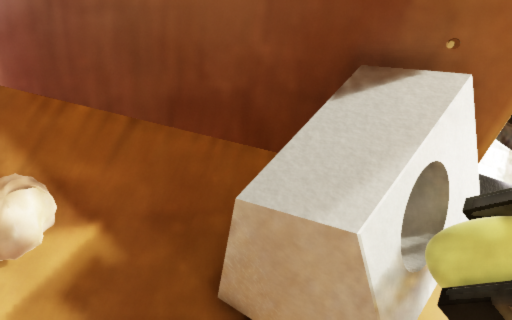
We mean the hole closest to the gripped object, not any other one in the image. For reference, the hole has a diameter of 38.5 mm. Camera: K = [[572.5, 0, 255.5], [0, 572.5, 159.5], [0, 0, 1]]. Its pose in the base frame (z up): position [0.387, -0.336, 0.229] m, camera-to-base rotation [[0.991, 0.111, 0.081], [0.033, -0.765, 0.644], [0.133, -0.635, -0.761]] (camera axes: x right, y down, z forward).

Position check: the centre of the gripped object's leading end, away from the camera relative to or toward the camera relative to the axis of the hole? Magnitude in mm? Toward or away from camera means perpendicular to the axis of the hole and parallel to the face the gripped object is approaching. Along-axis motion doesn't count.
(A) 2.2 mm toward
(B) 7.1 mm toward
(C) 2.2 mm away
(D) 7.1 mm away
D
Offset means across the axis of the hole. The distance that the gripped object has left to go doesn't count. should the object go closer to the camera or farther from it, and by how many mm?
closer to the camera, 7.1 mm
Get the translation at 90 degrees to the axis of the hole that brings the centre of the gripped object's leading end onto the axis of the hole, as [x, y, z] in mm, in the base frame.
[-3.1, 5.6, 11.1]
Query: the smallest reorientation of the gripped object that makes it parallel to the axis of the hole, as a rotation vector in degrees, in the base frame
[0, 0, 0]
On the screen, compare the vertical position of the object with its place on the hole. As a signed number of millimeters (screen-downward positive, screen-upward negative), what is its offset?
+10.7 mm
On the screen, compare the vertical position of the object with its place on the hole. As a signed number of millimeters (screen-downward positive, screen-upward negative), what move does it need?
-10.7 mm
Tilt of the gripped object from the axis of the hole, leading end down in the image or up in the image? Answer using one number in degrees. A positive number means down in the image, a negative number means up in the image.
0
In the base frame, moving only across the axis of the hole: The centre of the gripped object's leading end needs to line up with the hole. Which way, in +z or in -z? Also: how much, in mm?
+z, 11.1 mm
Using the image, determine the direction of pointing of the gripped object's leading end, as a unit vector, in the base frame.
[-0.74, 0.50, -0.46]
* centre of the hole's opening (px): (426, 217)
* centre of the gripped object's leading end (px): (426, 249)
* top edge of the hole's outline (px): (440, 162)
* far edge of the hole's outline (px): (445, 223)
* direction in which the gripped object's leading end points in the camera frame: [-0.77, -0.17, 0.61]
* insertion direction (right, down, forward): [-0.77, -0.18, 0.61]
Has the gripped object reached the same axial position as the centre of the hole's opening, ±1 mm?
yes
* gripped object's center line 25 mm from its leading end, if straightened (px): (501, 270)
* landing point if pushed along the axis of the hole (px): (426, 249)
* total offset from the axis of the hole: 12.8 mm
